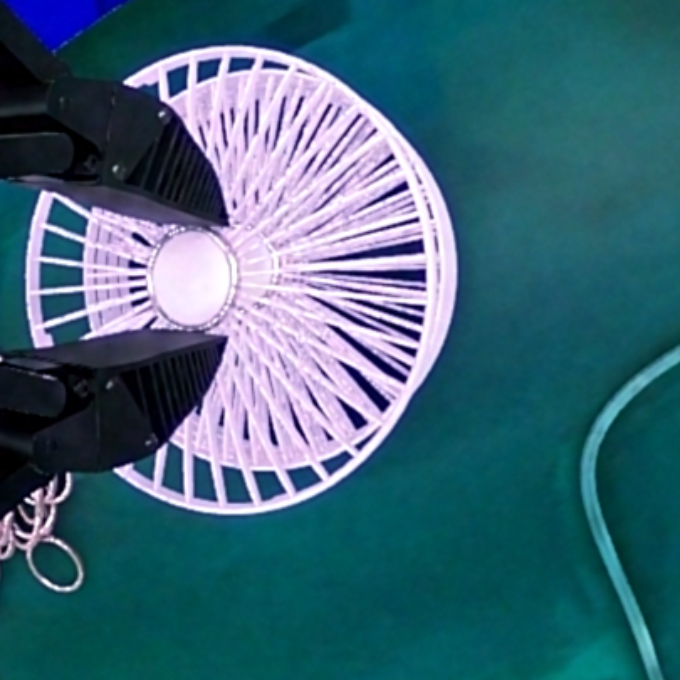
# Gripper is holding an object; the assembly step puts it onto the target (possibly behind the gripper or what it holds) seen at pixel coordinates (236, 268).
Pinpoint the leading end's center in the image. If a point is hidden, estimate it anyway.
(208, 279)
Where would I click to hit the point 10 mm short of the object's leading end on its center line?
(192, 278)
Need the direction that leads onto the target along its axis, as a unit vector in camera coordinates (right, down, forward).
[0.11, 0.08, 0.99]
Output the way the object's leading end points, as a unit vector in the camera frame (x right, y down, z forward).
[0.12, 0.09, 0.99]
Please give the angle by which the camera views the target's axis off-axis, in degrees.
26°
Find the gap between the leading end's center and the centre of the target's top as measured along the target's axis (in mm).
22.9 mm
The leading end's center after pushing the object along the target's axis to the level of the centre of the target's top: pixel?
(240, 279)
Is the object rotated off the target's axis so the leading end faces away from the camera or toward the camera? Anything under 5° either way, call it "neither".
neither
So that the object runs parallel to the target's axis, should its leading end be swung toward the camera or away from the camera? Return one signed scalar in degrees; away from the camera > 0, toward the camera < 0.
0
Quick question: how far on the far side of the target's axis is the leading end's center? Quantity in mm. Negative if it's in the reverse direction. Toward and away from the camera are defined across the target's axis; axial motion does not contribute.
-1.7
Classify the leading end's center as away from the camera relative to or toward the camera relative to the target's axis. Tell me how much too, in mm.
toward, 1.7 mm
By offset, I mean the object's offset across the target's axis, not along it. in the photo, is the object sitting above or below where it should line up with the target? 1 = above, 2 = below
2
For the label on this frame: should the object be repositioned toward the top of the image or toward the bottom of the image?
Top
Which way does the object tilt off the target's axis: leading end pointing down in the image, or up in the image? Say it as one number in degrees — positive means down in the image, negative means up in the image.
1
